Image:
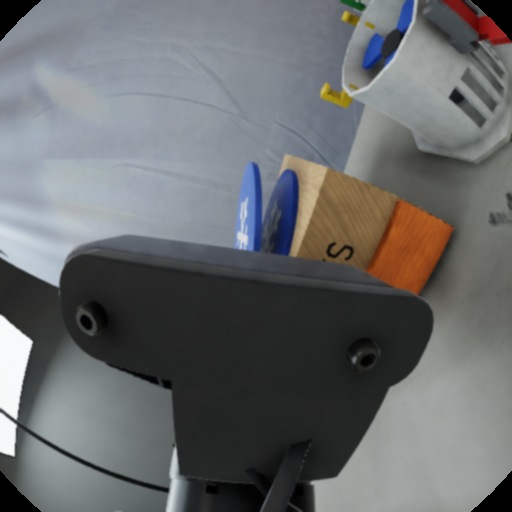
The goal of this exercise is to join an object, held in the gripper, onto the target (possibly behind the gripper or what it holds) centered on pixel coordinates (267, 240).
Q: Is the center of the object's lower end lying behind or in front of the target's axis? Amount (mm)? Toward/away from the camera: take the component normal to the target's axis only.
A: Unclear from this view: probably between 14.0 mm in front and 11.0 mm behind. A closer look or another angle would help.

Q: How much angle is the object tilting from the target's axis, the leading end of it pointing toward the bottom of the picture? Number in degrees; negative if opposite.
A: -9.3

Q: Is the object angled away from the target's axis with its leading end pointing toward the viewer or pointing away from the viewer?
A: Away

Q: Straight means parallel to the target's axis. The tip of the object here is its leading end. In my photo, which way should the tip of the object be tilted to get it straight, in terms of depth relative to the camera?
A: Toward the camera

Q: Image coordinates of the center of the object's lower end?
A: (246, 237)

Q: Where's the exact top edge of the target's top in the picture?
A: (283, 171)

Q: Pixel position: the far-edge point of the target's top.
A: (258, 238)

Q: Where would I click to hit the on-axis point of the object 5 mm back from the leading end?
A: (241, 237)

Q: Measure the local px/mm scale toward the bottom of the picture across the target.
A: 1.0

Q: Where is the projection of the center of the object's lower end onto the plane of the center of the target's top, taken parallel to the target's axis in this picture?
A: (267, 242)
